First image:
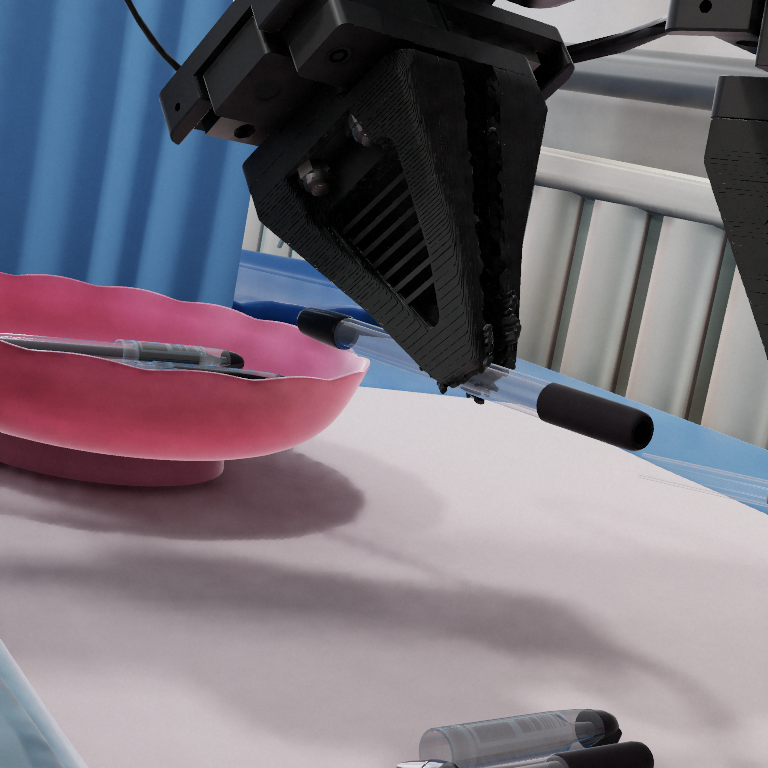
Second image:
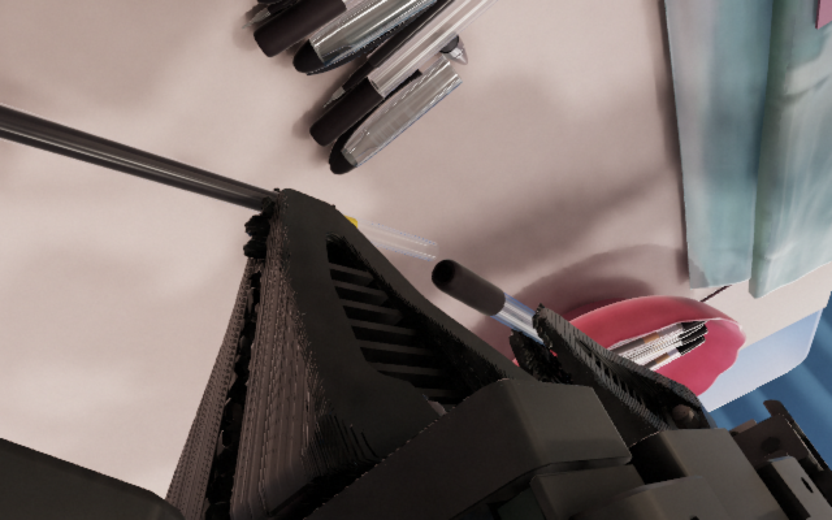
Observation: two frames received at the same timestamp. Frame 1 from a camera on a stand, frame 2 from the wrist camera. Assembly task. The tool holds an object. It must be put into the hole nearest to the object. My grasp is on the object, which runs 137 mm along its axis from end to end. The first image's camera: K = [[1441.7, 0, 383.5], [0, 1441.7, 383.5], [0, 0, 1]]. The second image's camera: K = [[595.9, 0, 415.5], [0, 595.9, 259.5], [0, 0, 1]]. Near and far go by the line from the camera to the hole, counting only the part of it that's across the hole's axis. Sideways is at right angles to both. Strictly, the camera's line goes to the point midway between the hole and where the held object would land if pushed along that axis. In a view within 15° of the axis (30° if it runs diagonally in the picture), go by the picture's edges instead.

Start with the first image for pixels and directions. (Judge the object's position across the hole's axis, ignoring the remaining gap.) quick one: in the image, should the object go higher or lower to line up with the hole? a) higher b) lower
a

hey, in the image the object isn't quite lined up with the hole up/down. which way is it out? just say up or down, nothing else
down

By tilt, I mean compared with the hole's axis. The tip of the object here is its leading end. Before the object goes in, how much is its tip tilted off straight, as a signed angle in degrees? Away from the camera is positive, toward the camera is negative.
-6°

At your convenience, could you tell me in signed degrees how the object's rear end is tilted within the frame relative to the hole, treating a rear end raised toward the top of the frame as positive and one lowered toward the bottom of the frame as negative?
+9°

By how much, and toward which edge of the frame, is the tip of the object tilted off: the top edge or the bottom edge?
9° toward the bottom edge
